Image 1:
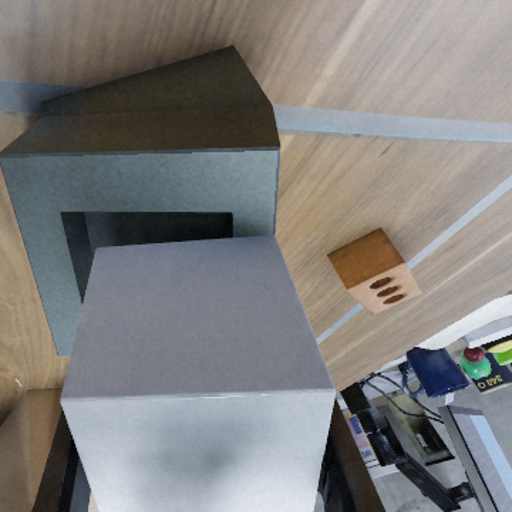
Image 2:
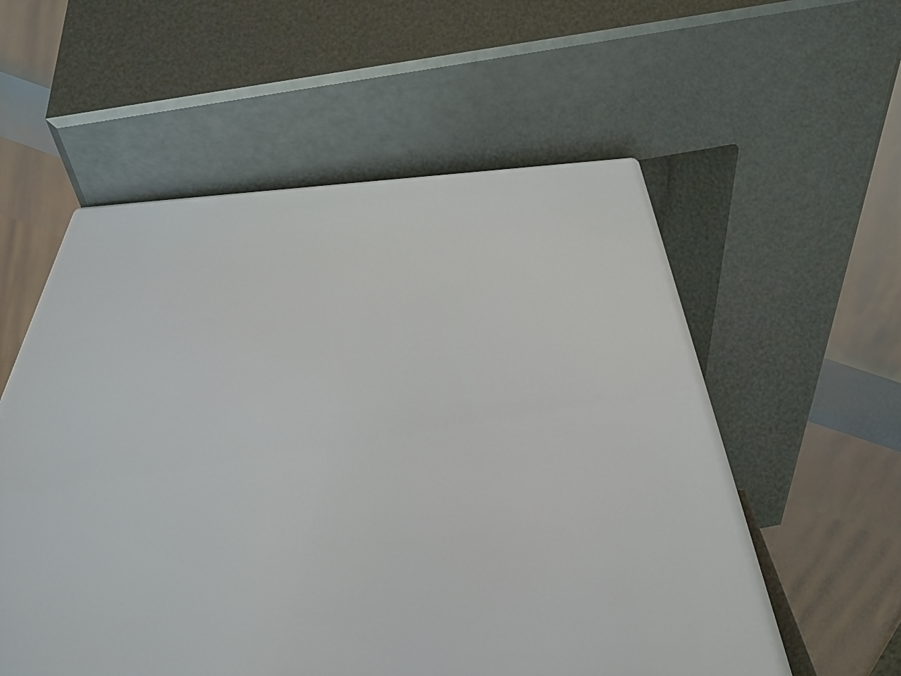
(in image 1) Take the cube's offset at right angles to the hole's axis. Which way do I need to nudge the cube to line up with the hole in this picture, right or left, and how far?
Left, 17.3 mm
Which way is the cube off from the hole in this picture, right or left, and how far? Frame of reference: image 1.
Right, 17.3 mm
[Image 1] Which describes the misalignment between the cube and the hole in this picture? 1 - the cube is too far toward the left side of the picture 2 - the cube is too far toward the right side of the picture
2
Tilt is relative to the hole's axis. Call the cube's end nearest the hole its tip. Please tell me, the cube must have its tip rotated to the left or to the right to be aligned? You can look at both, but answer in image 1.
To the right.
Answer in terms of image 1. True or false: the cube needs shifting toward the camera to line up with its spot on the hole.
True
